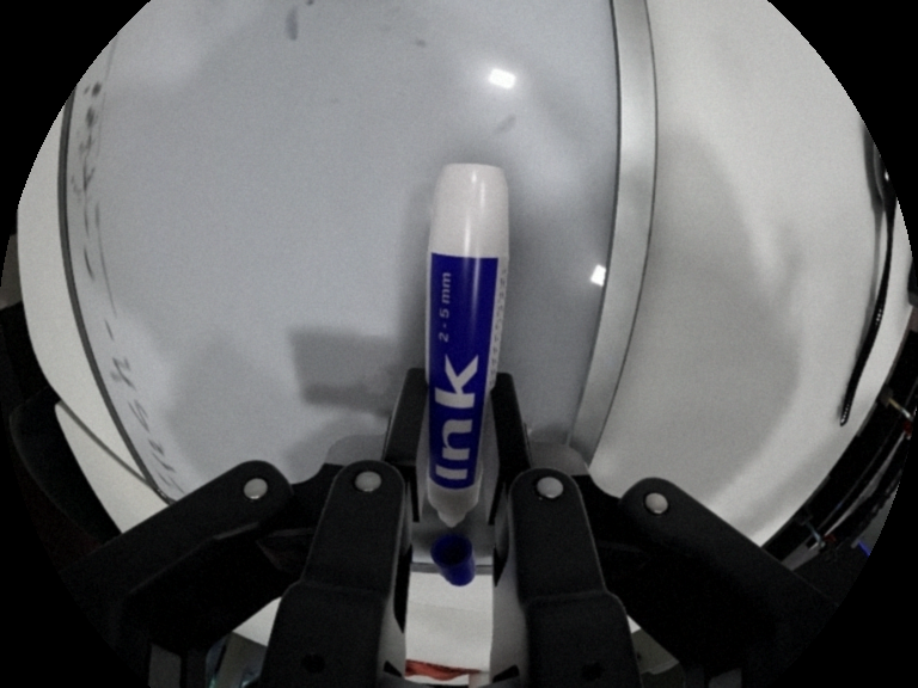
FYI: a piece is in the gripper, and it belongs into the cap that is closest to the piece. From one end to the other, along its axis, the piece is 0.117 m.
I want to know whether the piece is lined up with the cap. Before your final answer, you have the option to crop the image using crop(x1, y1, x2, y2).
crop(390, 430, 540, 580)
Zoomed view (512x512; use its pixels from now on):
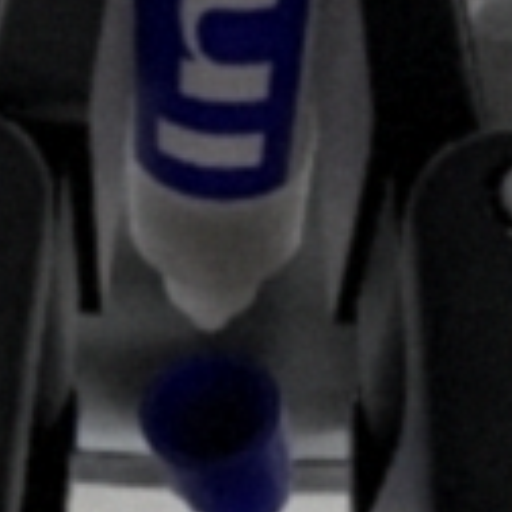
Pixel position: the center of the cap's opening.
[209, 409]
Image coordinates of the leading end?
[209, 316]
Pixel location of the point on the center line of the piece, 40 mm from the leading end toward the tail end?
[226, 74]
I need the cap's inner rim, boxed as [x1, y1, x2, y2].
[152, 362, 268, 458]
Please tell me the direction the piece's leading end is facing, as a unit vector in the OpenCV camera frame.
[-0.05, 0.91, 0.42]
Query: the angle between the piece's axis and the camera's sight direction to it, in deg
33°
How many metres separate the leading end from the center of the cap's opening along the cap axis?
0.0214 m
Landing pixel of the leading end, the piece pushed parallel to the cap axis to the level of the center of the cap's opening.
[237, 404]
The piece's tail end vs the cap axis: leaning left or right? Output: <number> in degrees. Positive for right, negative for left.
11
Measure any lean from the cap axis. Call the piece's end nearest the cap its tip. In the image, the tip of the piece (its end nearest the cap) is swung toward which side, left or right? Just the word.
left
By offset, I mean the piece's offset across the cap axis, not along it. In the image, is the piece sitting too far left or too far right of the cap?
Right
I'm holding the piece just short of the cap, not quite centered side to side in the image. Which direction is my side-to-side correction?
Leftward.
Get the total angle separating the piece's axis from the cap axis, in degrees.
12°
